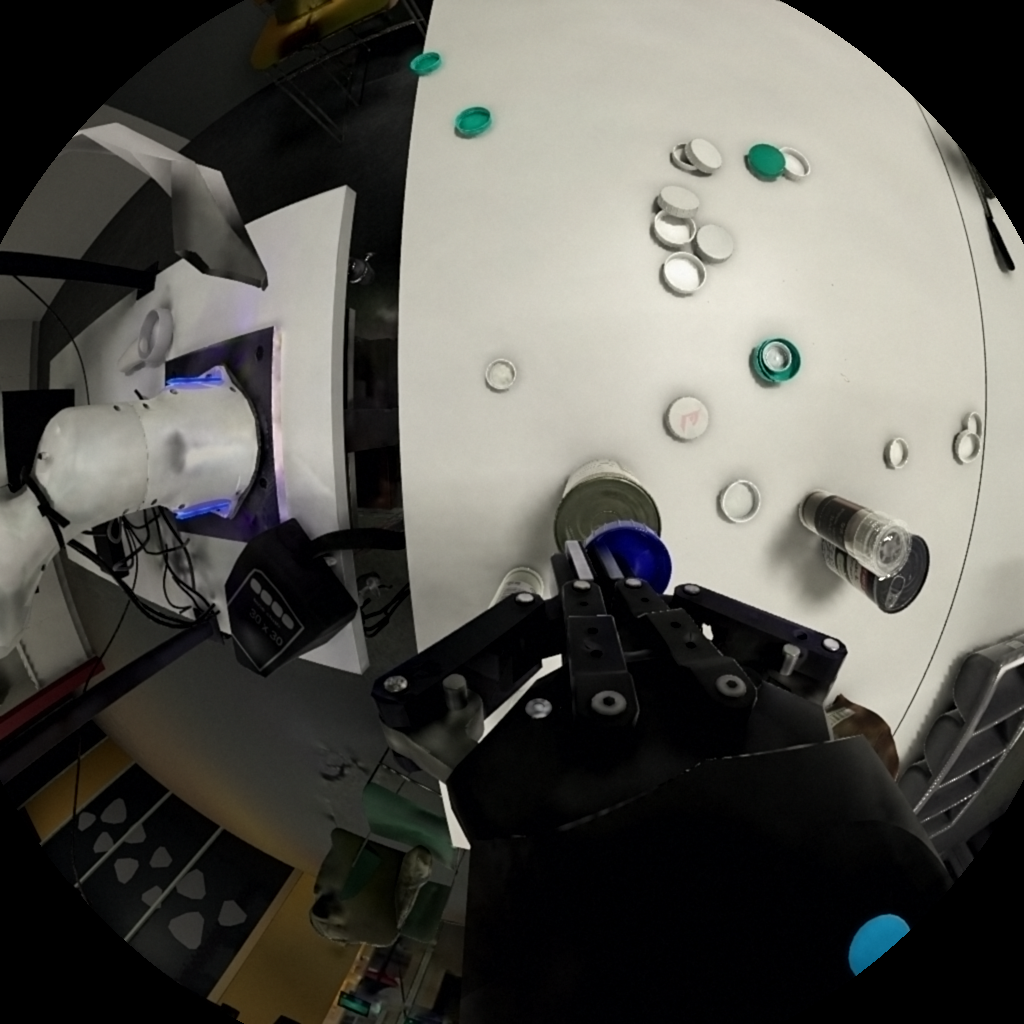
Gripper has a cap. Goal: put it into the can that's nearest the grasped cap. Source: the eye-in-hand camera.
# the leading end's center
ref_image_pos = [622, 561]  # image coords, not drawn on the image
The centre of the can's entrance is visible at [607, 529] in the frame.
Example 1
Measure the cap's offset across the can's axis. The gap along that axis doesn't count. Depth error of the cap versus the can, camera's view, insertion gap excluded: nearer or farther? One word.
nearer
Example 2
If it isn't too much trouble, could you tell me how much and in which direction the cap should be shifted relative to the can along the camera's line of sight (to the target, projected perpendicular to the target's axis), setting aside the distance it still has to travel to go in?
13.7 mm away from the camera
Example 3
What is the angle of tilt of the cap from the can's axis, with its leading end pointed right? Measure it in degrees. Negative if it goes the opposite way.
0
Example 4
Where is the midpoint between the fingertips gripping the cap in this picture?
[582, 564]
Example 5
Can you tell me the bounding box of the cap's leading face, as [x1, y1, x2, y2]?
[578, 519, 665, 600]
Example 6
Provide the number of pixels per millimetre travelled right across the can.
1.5
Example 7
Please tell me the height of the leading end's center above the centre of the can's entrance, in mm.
98.2
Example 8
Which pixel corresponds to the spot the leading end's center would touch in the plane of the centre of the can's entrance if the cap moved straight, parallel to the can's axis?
[611, 509]
